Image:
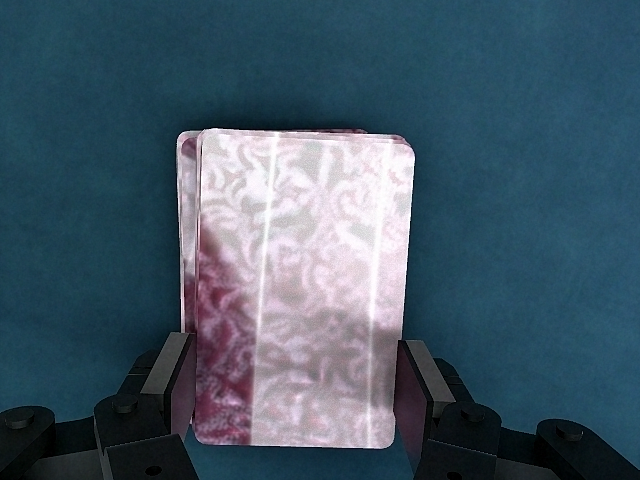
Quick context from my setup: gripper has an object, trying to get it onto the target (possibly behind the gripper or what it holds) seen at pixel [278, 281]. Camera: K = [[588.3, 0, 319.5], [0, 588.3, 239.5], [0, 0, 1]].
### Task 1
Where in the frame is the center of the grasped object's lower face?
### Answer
(298, 288)

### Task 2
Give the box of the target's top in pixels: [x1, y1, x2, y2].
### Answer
[175, 129, 376, 428]

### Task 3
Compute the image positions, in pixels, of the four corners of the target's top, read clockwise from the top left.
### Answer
(175, 129), (376, 133), (369, 416), (182, 428)

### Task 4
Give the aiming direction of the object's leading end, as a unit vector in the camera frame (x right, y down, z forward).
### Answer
[-0.05, -0.14, 0.99]

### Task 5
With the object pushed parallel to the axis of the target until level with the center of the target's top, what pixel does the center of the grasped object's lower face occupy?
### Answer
(292, 279)

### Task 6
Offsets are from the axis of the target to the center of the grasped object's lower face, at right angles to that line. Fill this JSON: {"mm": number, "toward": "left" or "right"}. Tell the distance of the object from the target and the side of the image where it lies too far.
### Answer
{"mm": 4.3, "toward": "right"}

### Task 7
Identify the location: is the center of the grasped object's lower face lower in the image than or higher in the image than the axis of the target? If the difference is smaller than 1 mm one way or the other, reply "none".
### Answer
none

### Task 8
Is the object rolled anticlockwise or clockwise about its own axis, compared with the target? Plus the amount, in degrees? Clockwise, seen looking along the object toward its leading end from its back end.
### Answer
clockwise, 1°

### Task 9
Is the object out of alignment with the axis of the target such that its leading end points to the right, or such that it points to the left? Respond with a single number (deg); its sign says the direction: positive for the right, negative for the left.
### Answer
7

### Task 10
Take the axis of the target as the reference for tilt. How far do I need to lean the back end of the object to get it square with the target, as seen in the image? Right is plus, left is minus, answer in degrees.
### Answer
7°
